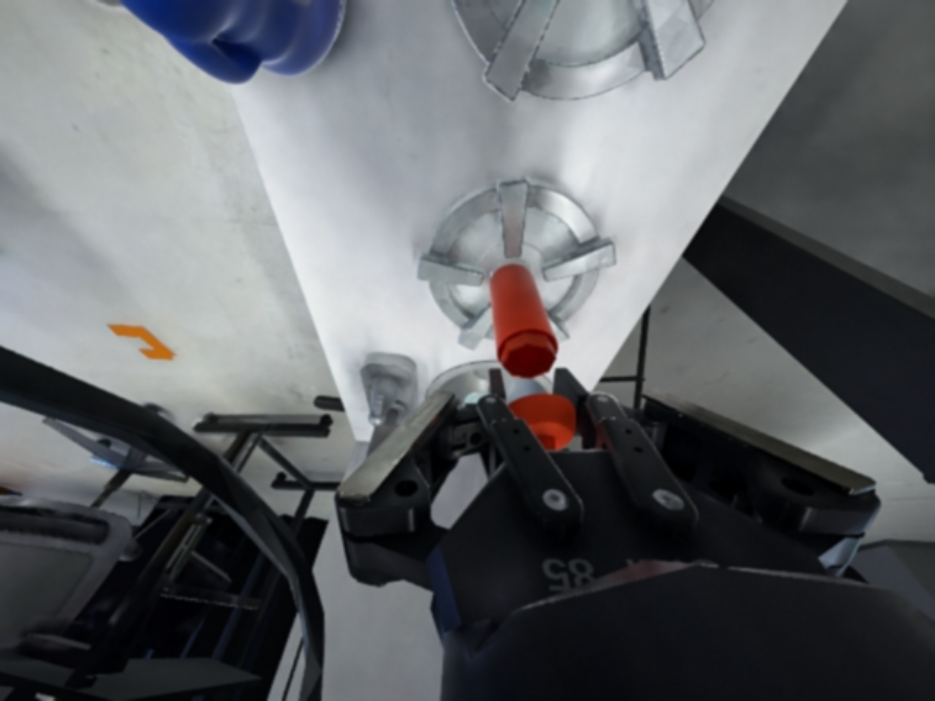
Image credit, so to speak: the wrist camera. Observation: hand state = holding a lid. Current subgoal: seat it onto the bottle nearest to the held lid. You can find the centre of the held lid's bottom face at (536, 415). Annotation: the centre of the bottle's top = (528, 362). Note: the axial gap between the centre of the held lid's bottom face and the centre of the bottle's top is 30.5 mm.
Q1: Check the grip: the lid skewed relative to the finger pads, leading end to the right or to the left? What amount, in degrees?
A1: 1 deg right

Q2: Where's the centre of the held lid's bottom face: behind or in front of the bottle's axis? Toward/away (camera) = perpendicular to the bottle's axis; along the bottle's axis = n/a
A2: Behind

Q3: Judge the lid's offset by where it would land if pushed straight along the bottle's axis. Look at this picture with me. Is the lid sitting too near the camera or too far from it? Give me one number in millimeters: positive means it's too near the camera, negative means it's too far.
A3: -5.4 mm
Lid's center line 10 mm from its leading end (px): (540, 433)
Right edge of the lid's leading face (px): (574, 410)
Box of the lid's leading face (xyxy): [500, 392, 574, 433]
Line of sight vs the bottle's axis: 47 deg
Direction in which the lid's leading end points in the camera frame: [0.02, -0.70, 0.72]
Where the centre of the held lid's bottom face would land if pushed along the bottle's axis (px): (529, 368)
